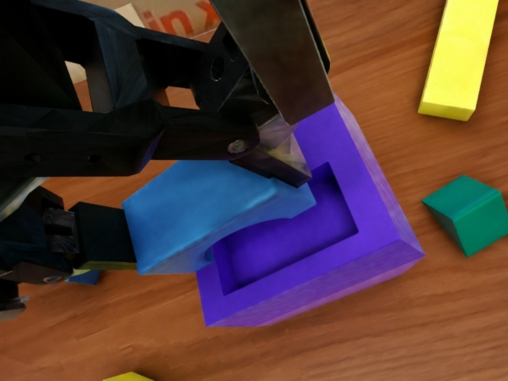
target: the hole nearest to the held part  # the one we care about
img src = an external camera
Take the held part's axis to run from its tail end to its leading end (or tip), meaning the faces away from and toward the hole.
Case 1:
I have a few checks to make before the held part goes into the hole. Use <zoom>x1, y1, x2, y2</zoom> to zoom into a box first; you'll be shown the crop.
<zoom>110, 60, 400, 350</zoom>
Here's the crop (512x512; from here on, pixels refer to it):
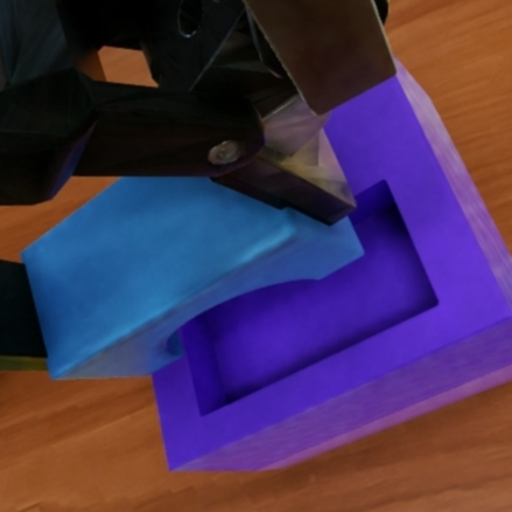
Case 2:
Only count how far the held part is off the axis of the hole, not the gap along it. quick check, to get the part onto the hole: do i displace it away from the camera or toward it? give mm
toward the camera, 12 mm
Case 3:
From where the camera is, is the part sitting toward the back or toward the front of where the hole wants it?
back
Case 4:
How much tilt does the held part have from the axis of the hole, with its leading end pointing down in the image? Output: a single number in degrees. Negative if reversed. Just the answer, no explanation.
-6
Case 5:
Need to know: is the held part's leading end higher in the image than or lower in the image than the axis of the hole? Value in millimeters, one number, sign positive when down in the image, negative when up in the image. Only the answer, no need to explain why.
-3
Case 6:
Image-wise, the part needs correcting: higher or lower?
Lower
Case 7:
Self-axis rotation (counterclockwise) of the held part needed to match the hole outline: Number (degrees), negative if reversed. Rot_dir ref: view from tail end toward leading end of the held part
-1
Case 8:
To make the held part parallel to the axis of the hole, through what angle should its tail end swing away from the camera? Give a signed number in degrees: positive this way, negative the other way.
6
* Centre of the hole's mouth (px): [289, 302]
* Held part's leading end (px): [225, 262]
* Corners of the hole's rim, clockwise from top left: [175, 301], [385, 178], [440, 304], [200, 418]
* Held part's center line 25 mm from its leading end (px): [152, 246]
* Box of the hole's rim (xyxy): [175, 178, 440, 418]
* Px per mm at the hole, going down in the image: 4.5
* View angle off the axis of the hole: 34°
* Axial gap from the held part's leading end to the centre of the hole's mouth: 11 mm
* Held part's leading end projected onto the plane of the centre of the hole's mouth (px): [253, 273]
